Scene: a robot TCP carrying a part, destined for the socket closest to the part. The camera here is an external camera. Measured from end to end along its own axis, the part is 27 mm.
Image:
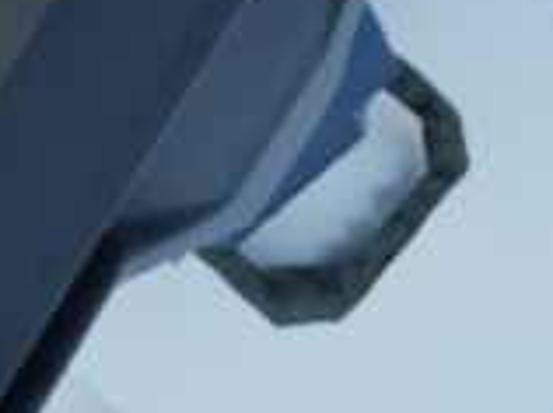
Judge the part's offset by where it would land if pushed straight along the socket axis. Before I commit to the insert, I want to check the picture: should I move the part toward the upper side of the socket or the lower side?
Move it toward the upper side in the picture.
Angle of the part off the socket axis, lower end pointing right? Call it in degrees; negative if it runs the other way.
11
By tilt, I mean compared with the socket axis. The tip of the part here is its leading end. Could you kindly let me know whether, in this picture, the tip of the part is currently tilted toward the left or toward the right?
The tip is tilted toward the right.
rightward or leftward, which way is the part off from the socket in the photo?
leftward
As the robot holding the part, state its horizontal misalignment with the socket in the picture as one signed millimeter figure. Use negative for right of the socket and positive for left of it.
+5.2 mm
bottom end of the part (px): (267, 155)
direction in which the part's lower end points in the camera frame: [0.13, 0.35, 0.93]
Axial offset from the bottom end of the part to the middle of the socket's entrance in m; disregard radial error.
Unclear from nearly end-on: probably 0.0040 to 0.0300 m. A side view would settle it.
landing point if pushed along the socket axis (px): (272, 208)
